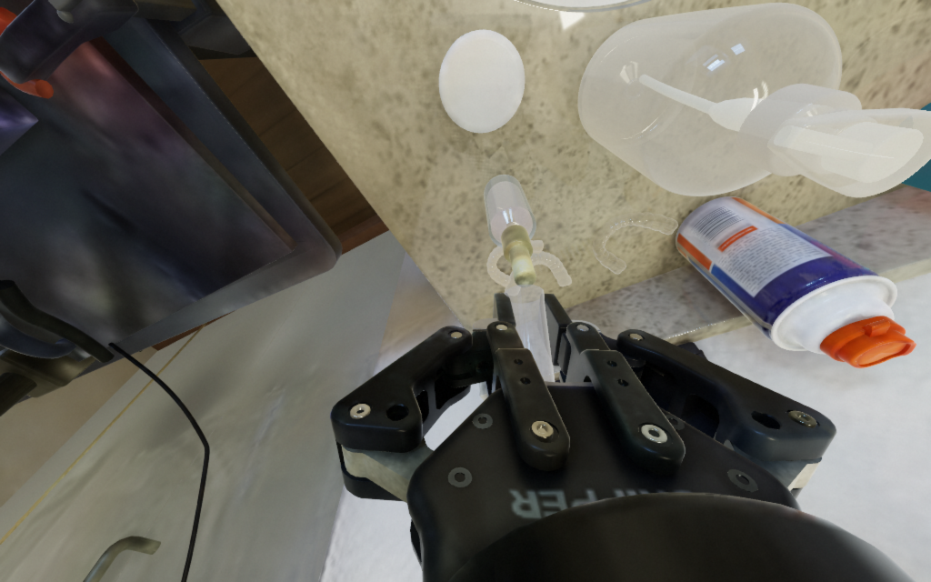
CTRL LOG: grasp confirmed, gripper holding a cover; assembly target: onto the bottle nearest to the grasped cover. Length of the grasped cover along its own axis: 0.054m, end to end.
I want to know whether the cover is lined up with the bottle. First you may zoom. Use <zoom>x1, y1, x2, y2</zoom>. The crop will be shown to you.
<zoom>450, 240, 570, 360</zoom>
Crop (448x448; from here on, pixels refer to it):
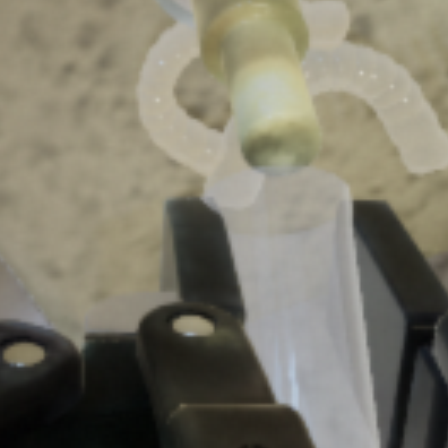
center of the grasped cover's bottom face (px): [274, 202]
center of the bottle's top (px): [282, 148]
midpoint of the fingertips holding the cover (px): [269, 261]
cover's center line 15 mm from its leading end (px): [283, 297]
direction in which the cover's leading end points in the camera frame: [0.01, -0.87, 0.50]
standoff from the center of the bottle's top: 9.3 mm
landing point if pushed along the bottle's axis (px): [265, 163]
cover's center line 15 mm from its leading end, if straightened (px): [291, 273]
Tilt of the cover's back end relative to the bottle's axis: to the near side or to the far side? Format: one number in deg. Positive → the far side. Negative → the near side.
21
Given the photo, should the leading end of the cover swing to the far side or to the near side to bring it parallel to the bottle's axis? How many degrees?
21° to the far side
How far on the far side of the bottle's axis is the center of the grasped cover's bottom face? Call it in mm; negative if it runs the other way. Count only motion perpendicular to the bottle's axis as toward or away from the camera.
2.0
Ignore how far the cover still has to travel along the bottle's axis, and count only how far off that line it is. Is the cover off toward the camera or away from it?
away
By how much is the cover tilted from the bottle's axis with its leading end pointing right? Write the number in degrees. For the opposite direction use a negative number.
7
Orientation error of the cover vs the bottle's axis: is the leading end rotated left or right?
right
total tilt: 22°
